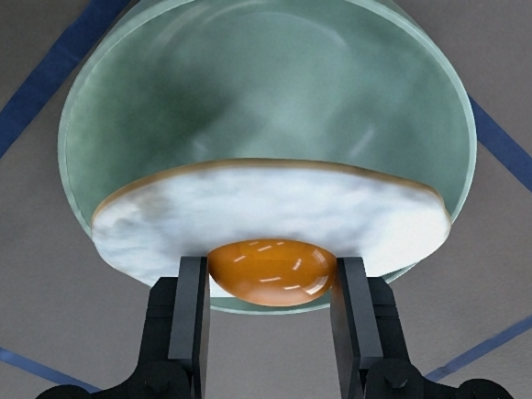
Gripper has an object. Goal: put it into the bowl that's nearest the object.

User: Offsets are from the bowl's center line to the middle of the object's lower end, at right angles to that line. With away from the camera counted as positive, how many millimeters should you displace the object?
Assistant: 0.9 mm
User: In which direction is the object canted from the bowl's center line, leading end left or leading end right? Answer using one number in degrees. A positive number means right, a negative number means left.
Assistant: +1
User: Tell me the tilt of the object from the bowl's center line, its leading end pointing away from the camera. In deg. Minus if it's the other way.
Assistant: -27
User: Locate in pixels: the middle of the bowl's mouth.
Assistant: (272, 181)
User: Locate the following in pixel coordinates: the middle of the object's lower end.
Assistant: (274, 233)
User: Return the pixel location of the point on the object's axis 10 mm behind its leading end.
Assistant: (275, 268)
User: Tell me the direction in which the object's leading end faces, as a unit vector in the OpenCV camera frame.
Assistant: [-0.04, -0.95, 0.31]
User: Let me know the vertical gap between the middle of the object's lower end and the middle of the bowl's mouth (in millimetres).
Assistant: 22.9
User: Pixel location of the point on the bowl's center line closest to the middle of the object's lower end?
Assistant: (275, 235)
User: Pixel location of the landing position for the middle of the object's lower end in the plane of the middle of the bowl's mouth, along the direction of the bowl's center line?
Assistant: (272, 179)
